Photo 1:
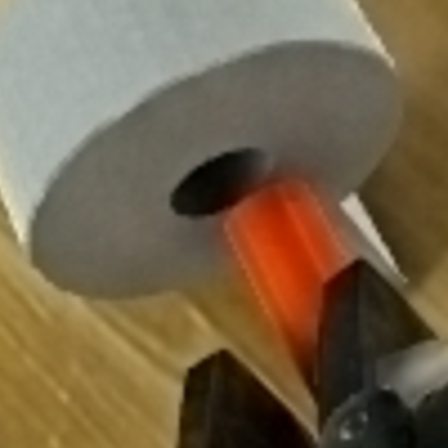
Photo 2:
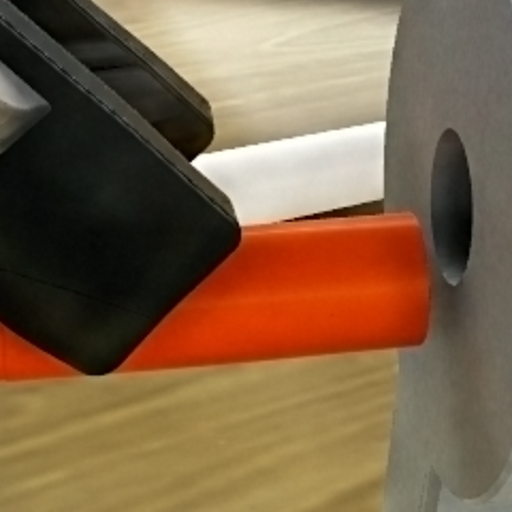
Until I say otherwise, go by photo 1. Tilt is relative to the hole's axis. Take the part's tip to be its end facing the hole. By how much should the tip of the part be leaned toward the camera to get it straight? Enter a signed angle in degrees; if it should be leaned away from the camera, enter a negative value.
-4°

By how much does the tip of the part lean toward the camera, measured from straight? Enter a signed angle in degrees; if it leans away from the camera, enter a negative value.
4°

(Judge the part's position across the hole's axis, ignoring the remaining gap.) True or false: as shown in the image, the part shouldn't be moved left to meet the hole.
False

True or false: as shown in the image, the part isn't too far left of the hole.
True

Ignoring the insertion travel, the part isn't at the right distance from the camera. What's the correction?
Bring it closer to the camera.
